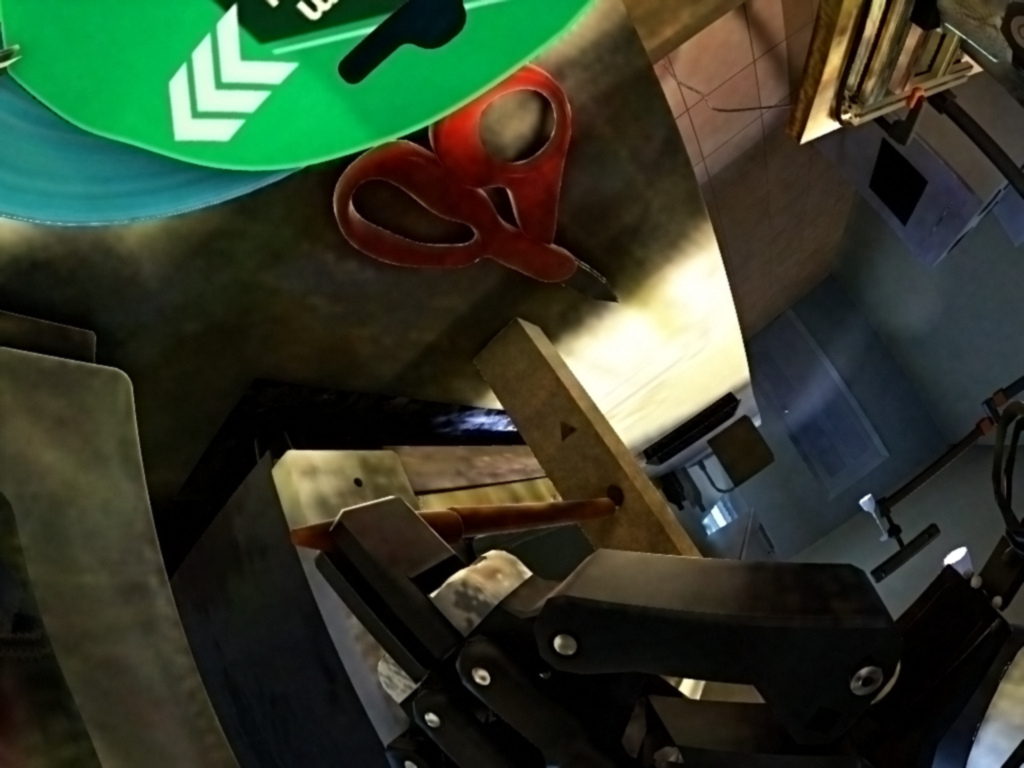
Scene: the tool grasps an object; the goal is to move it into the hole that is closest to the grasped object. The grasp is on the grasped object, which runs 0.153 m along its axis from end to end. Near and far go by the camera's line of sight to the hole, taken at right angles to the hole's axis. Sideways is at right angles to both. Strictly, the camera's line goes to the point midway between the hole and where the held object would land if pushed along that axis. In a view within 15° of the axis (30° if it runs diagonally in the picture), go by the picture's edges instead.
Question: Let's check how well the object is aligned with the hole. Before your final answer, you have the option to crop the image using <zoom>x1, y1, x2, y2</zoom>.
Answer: <zoom>550, 450, 650, 550</zoom>
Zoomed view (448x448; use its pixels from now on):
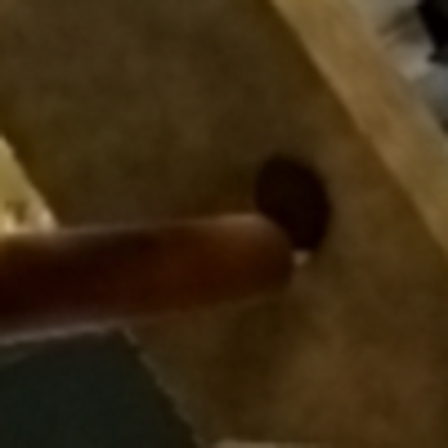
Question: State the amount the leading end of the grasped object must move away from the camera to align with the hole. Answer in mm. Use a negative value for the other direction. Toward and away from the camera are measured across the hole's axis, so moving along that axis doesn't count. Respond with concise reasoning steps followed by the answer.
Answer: Leading end at [262, 259], hole at [275, 208]
Gap along the axis ≈ 3.0 mm
Pushed straight in, it lands at [271, 255]
Its miss has a component of 20.0 px away from the camera
Scale that way ≈ 9.07 px/mm
Offset = 20.0 / 9.07 = 2.2 mm
Answer: -2.2
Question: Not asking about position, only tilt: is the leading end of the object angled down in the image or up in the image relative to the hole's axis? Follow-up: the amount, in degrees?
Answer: down, 6°
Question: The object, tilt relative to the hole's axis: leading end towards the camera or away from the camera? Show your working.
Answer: If it were straight, the object would be seen about 21° from end-on
It's seen about 25° from end-on
Its rear end leans 25 - 21 = 4° away from the camera, so its leading end points towards the camera
Answer: towards
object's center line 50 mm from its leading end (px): [8, 293]
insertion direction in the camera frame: [0.51, 0.10, 0.86]
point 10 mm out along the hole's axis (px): [243, 219]
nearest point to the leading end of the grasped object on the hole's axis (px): [265, 211]
